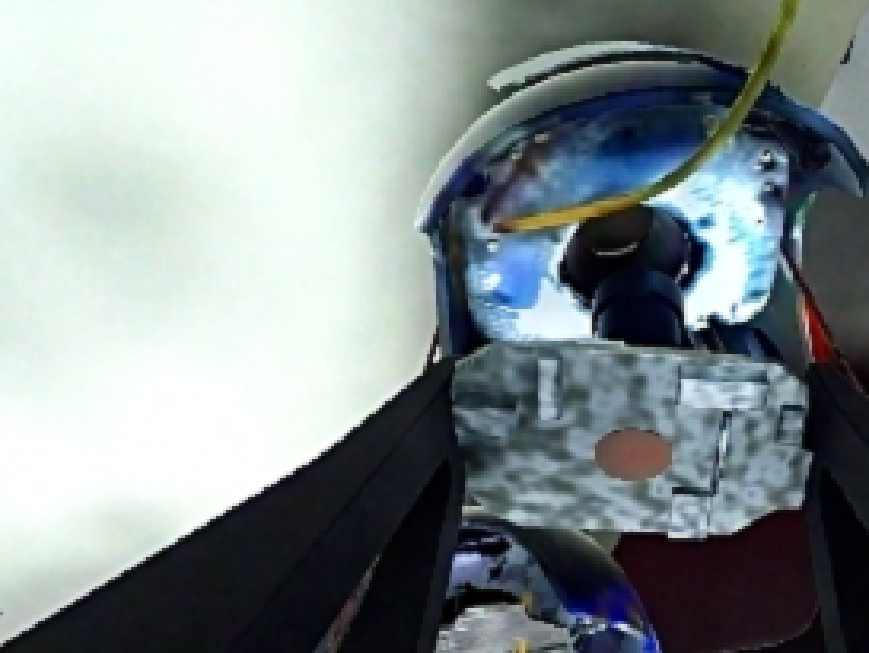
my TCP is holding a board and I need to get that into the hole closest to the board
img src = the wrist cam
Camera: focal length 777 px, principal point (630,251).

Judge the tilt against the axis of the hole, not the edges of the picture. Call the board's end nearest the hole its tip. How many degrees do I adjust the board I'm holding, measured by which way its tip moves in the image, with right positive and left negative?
-13°
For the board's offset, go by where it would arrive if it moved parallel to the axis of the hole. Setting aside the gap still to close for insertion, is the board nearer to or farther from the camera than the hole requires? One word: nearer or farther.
farther
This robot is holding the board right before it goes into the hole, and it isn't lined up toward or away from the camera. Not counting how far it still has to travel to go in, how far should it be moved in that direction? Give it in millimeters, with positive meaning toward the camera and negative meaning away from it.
+1.8 mm
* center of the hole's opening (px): (627,260)
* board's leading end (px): (639,302)
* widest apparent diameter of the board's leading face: 92 px
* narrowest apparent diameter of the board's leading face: 70 px
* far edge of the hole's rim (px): (642,307)
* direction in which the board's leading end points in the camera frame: [0.04, -0.59, 0.80]
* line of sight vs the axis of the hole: 36 degrees
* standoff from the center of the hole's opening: 10.7 mm
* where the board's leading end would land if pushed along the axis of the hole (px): (628,267)
